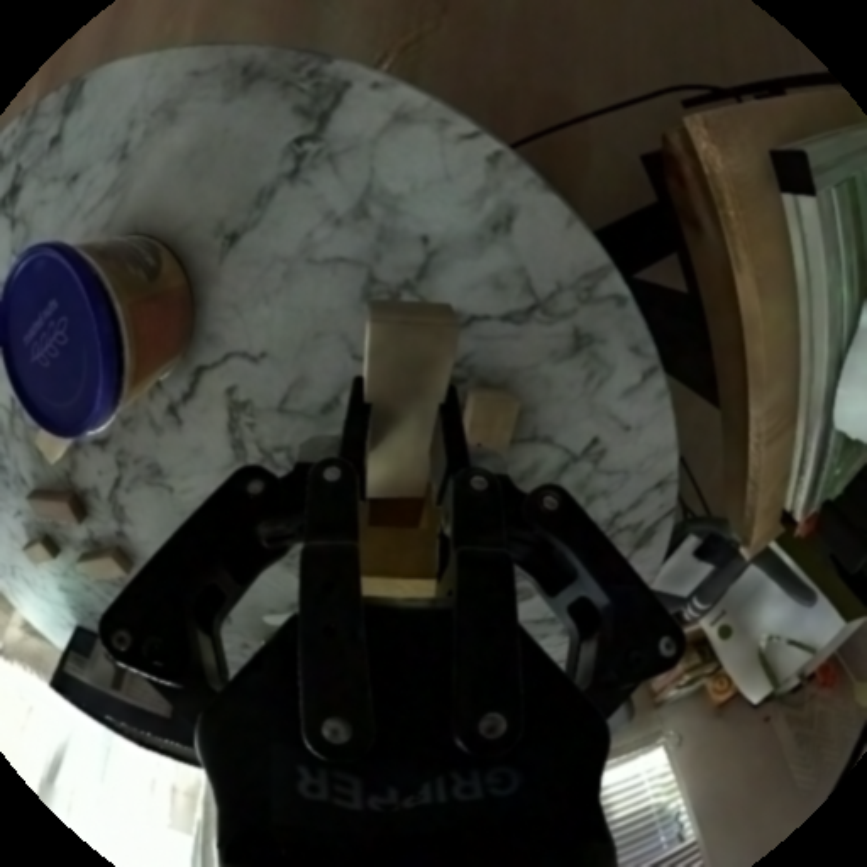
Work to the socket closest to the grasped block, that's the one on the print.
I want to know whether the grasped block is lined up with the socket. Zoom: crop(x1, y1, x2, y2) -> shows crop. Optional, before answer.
crop(190, 240, 560, 610)
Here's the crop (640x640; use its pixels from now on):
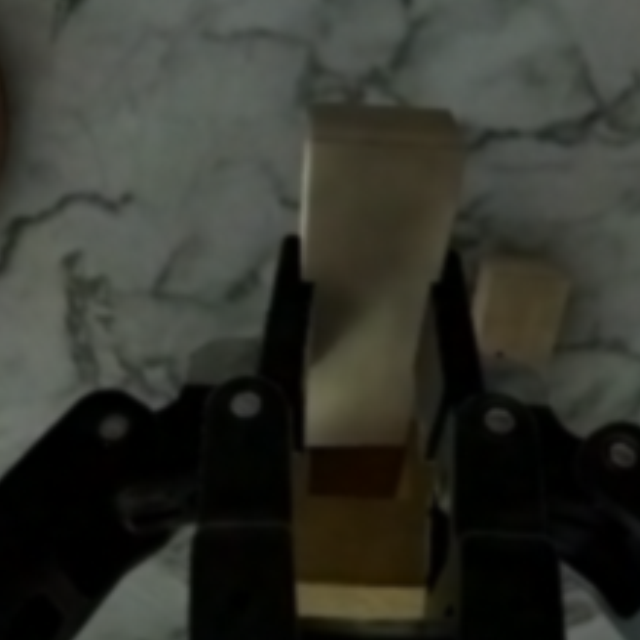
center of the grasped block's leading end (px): (349, 421)
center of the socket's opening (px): (359, 470)
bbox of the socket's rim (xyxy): [306, 441, 411, 500]
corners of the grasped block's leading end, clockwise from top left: (295, 399), (396, 397), (405, 445), (298, 448)
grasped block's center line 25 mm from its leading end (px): (357, 346)
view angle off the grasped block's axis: 38.7°
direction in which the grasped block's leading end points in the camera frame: [-0.15, 0.72, 0.68]
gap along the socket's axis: 14.8 mm
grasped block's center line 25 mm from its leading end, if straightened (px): (358, 350)
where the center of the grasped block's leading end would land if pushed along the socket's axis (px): (345, 455)
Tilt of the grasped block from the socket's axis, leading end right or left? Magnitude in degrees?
0.8° right
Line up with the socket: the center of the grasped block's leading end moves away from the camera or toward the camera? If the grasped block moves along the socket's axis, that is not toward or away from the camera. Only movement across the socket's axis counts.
toward
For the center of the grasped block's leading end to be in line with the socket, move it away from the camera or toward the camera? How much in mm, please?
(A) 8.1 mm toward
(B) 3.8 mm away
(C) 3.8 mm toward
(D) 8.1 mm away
C
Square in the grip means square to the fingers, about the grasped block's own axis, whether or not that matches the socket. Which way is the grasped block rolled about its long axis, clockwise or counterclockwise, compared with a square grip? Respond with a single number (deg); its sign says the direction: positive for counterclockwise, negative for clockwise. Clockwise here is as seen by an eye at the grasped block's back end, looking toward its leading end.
6.0
